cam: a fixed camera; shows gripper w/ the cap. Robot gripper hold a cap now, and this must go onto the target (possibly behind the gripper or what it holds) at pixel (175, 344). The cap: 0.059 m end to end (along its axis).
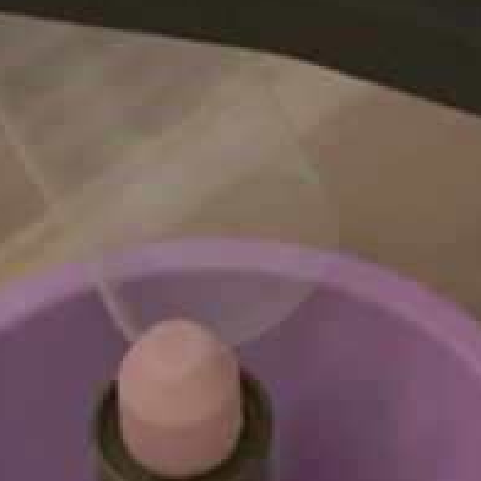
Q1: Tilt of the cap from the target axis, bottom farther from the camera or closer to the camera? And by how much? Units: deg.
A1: Closer, 8°
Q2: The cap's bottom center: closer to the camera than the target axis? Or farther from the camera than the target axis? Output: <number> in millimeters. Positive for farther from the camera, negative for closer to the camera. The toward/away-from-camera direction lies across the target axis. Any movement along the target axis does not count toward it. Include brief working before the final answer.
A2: Bottom at (226,264), target at (175,344)
Gap along the axis ≈ 13.2 mm
Pushed straight on, it lands at (233,376)
Its miss has a component of 36.3 px closer to the camera
Scale that way ≈ 9.33 px/mm
Offset = 36.3 / 9.33 = 3.9 mm
Answer: -3.9
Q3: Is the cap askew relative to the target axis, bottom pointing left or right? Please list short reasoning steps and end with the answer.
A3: Bottom at (226,264)
20 mm back along its center line: (122,77)
If it were straight, that would be at (215,82)
The difference has a component of 93.6 px left
At about 13.39 px/mm, that's 93.6 / 13.39 = 7.0 mm
Its top leans asin(7.0 / 20) = 20° that way, so its bottom points right
Answer: Right
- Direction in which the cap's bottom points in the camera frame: [0.36, 0.68, 0.64]
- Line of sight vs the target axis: 42°
